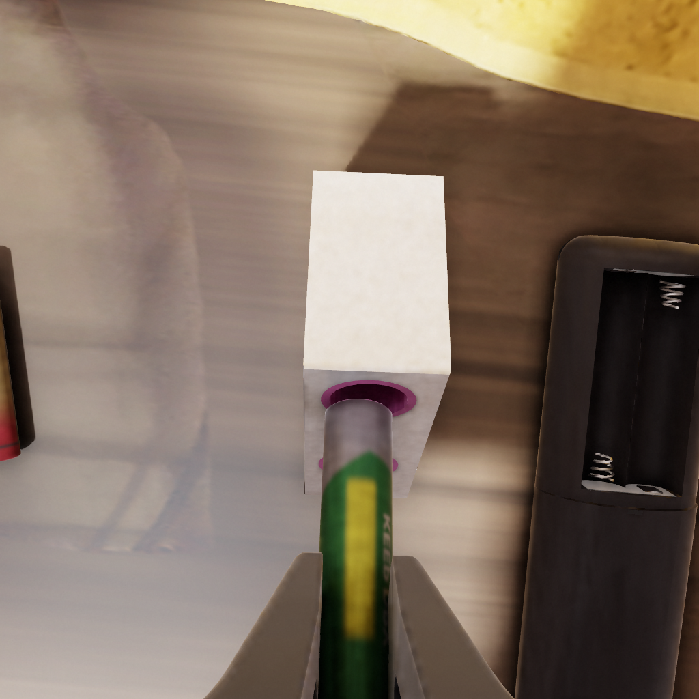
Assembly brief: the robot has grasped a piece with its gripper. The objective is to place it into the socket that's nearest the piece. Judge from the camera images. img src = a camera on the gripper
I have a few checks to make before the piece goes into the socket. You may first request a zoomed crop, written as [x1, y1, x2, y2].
[190, 270, 560, 640]
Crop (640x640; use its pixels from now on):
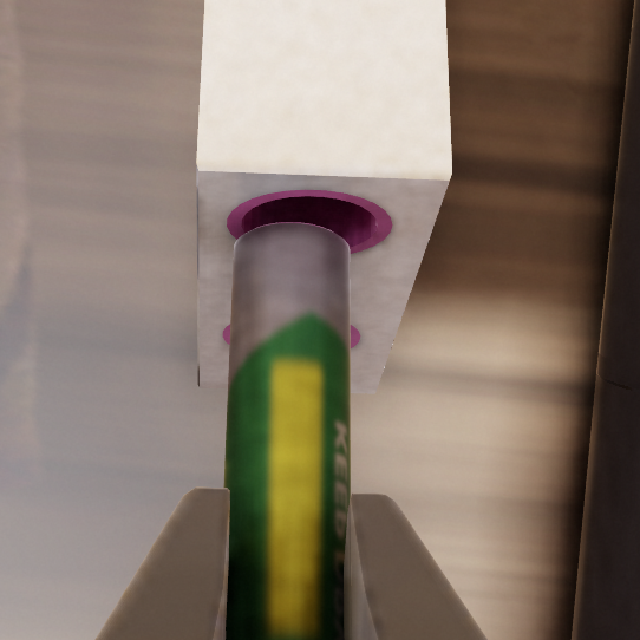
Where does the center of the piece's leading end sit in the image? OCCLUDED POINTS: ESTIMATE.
[291, 244]
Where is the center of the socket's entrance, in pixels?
[309, 225]
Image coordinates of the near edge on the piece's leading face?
[291, 217]
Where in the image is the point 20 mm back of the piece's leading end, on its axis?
[287, 465]
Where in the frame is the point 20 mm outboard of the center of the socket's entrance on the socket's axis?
[307, 451]
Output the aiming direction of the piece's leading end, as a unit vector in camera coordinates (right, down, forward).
[0.02, -0.87, 0.50]
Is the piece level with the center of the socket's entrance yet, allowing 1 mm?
yes
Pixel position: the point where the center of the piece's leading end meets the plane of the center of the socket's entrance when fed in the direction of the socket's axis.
[291, 235]
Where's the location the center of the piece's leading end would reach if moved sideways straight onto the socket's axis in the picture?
[309, 233]
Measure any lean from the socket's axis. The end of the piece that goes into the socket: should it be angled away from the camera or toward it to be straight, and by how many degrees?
Toward the camera, 2°
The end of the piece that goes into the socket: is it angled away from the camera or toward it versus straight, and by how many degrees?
Away from the camera, 2°
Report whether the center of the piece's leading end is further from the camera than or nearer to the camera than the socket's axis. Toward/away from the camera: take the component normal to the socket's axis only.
further
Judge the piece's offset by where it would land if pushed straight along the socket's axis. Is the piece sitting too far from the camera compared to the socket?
Yes
